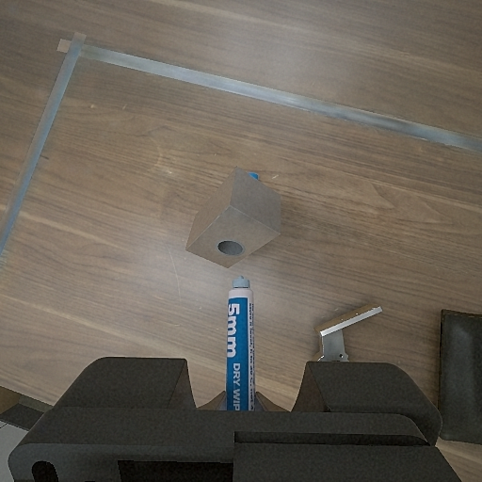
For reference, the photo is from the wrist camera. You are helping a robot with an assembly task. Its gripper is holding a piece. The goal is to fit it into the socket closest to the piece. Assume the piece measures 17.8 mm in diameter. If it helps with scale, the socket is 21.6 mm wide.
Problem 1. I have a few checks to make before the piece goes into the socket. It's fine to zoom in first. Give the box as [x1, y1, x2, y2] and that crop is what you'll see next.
[150, 190, 350, 390]
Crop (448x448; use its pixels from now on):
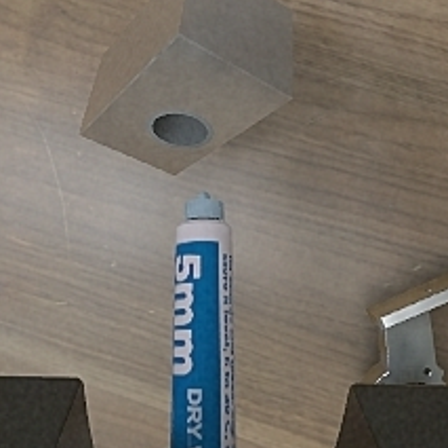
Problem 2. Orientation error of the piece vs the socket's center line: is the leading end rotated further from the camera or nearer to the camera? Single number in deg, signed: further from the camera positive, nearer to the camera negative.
-10
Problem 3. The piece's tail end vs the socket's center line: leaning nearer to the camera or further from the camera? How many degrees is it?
further, 10°
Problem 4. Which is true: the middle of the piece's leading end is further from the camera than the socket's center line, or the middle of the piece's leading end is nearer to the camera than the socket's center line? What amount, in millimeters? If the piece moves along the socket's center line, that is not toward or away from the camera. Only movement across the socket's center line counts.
nearer, 13.1 mm
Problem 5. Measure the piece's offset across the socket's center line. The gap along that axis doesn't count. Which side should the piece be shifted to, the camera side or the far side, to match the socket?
The far side, 13.1 mm.
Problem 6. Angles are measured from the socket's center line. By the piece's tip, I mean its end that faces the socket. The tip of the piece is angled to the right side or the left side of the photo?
It is angled to the left side.
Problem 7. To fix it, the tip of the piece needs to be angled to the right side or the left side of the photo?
It needs to be angled to the right side.
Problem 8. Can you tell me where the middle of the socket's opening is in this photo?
[179, 130]
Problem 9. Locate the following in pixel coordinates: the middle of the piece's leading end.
[204, 191]
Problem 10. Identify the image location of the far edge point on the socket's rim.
[178, 145]
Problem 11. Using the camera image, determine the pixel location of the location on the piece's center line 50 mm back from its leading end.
[203, 361]
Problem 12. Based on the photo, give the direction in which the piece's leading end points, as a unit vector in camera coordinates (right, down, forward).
[0.00, -0.90, 0.43]
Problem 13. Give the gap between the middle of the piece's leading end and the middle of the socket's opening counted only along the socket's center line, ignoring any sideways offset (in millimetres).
31.1 mm
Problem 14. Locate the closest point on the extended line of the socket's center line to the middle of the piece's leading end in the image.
[168, 204]
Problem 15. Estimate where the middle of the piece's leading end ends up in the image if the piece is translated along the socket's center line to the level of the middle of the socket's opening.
[213, 114]
